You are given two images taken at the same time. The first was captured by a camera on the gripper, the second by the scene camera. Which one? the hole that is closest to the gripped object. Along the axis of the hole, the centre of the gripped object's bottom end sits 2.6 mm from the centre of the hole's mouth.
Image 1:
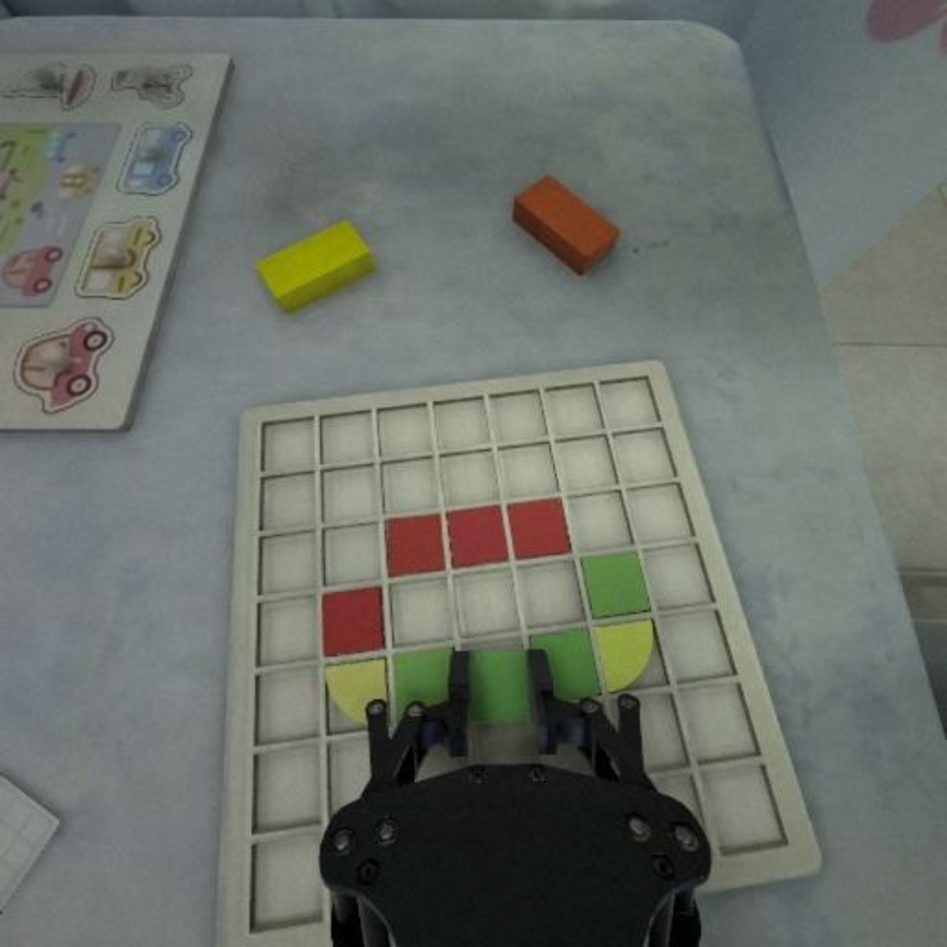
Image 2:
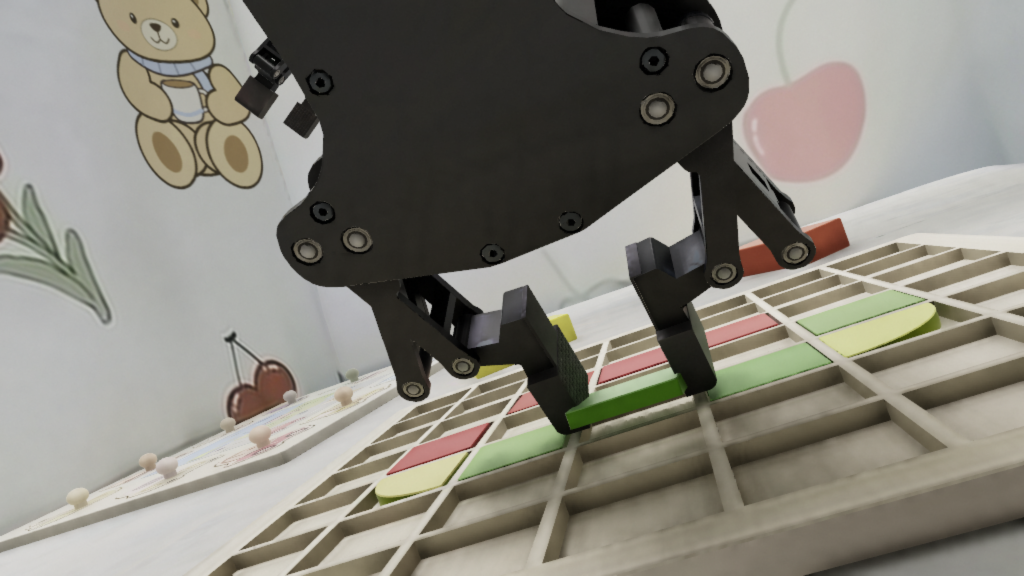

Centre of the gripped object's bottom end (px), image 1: (498, 684)
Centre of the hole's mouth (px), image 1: (496, 675)
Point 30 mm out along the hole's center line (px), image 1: (500, 691)
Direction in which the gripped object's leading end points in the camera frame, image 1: [0.03, 0.38, 0.92]
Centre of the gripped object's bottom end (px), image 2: (634, 401)
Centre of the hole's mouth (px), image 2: (636, 410)
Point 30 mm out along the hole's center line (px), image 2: (592, 289)
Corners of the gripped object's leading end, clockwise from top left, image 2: (569, 430), (594, 408), (693, 376), (683, 394)
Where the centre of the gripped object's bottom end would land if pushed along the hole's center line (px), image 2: (638, 412)
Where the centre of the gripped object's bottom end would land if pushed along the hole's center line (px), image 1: (498, 683)
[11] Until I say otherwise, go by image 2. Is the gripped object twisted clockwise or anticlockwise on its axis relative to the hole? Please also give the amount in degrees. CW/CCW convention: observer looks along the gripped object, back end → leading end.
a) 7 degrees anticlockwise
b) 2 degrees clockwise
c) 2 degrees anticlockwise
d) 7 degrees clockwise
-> d
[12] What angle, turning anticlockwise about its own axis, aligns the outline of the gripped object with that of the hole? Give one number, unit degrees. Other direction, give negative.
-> +7
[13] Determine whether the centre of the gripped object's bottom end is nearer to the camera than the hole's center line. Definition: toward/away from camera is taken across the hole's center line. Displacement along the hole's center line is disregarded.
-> Yes
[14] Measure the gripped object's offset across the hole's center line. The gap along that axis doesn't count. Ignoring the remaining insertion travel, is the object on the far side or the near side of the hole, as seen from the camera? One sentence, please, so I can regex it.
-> It is on the near side.
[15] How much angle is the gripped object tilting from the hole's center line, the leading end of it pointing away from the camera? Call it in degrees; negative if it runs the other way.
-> -6
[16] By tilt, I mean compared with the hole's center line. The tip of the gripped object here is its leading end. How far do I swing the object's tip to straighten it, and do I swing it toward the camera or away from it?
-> 6°, away from the camera
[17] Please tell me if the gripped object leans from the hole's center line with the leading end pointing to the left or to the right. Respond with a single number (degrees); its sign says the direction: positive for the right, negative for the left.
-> 0
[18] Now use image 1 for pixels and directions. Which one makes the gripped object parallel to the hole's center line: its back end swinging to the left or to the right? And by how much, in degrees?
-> 1 degree right
